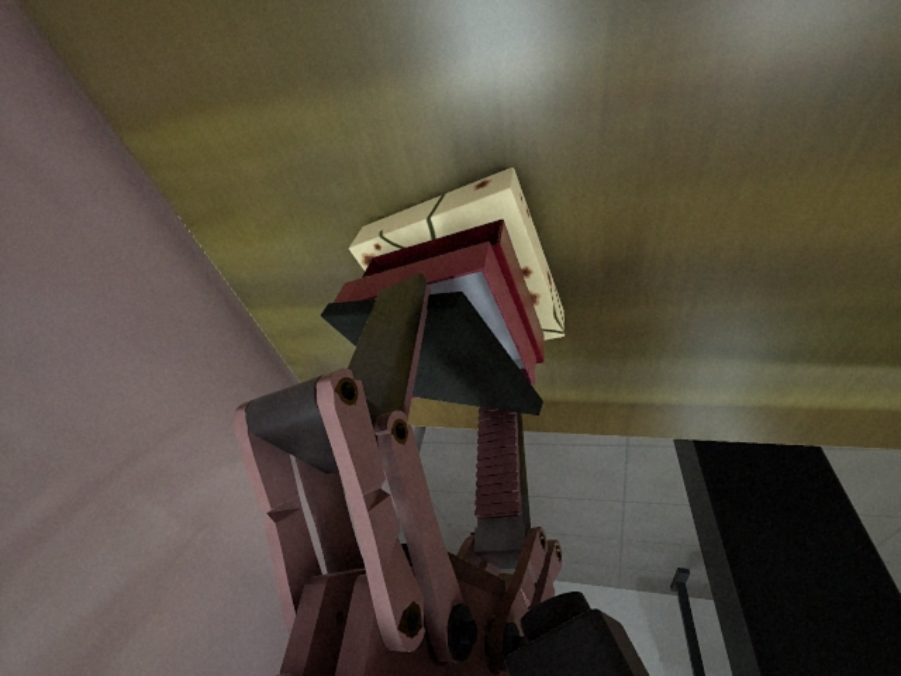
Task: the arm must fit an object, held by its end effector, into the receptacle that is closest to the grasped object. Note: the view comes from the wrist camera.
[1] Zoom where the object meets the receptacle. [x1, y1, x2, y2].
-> [270, 70, 680, 480]
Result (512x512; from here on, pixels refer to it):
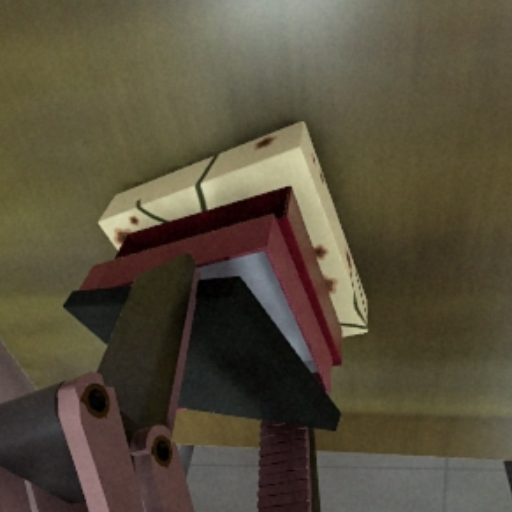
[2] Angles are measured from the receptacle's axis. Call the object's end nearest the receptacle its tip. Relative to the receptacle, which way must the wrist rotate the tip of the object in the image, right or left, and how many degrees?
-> Left, 10 degrees
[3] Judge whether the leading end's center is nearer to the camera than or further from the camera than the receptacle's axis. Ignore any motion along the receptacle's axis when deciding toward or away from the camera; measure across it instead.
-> nearer
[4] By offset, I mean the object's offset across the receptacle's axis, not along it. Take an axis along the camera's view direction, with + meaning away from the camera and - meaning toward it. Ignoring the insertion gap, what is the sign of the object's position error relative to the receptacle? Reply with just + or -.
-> -
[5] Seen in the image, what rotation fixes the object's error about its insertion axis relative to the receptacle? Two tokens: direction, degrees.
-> clockwise 5
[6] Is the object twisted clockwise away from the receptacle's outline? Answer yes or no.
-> No
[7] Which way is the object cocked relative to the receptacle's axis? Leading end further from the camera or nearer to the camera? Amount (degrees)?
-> nearer, 16°
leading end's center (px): [206, 351]
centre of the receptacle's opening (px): [207, 346]
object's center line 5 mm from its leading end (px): [200, 362]
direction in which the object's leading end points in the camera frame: [0.38, -0.81, 0.45]
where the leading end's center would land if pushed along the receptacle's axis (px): [214, 319]
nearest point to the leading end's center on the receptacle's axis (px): [198, 378]
